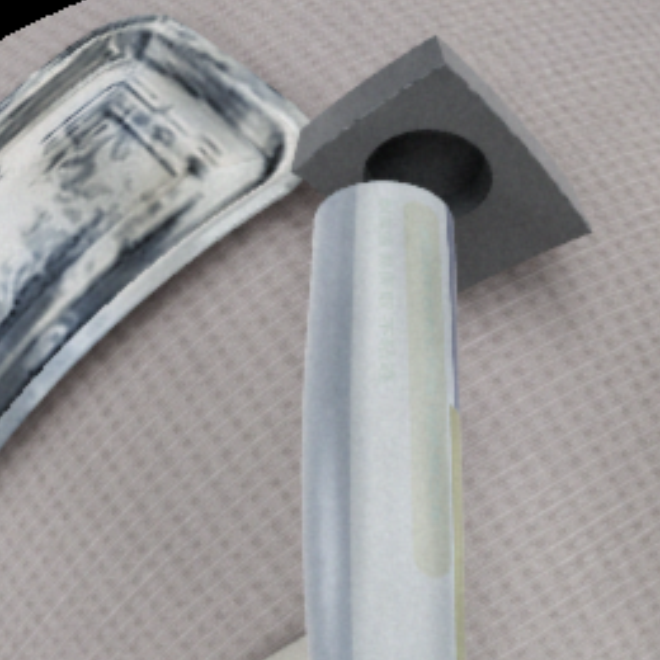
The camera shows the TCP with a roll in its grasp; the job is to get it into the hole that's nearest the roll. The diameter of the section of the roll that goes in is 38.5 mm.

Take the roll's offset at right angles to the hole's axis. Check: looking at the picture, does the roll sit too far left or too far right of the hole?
Too far left
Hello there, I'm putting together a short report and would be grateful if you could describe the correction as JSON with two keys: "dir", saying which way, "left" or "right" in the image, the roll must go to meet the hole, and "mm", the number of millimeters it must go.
{"dir": "right", "mm": 13.9}
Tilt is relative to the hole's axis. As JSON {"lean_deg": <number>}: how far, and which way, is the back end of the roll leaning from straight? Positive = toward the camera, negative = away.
{"lean_deg": -14}
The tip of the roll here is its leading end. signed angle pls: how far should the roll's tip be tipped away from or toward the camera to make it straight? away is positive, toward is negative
+14°
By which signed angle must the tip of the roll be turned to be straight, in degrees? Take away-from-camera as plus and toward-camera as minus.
+14°
